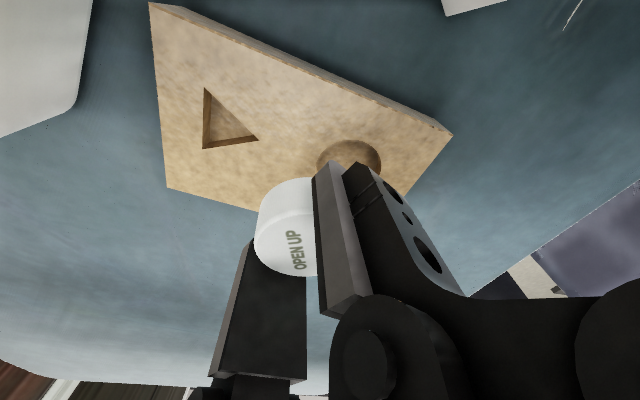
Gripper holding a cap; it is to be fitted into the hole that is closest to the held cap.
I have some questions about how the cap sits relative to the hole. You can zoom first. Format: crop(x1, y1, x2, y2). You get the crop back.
crop(190, 40, 440, 290)
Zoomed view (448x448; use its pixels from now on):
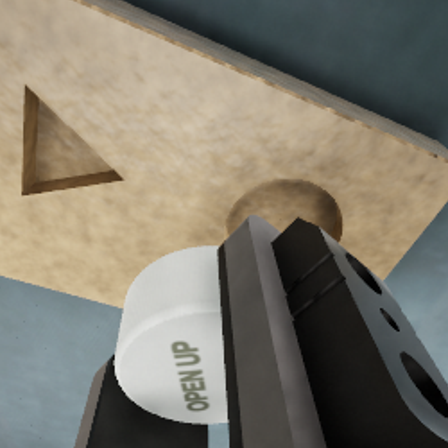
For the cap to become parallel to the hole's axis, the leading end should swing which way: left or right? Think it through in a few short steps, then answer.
Leading end at [210, 314]
10 mm back along its center line: [211, 356]
If it were straight, that would be at [206, 355]
The difference has a component of 4.6 px right
At about 6.0 px/mm, that's 4.6 / 6.0 = 0.8 mm
Its tail end leans asin(0.8 / 10) = 5° that way, so its leading end points left
Answer: right
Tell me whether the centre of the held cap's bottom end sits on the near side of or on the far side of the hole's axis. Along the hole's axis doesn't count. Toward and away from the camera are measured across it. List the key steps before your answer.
Leading end at [210, 314], hole at [283, 234]
Gap along the axis ≈ 40.9 mm
Pushed straight in, it lands at [219, 209]
Its miss has a component of 29.1 px to the near side
Scale that way ≈ 3.19 px/mm
Offset = 29.1 / 3.19 = 9.1 mm
Answer: near side
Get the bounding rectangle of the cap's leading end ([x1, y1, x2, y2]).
[125, 245, 292, 366]
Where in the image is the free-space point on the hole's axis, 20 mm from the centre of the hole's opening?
[290, 278]
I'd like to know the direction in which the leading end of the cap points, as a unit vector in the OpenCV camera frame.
[-0.07, -0.65, 0.76]
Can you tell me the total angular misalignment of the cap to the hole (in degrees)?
5
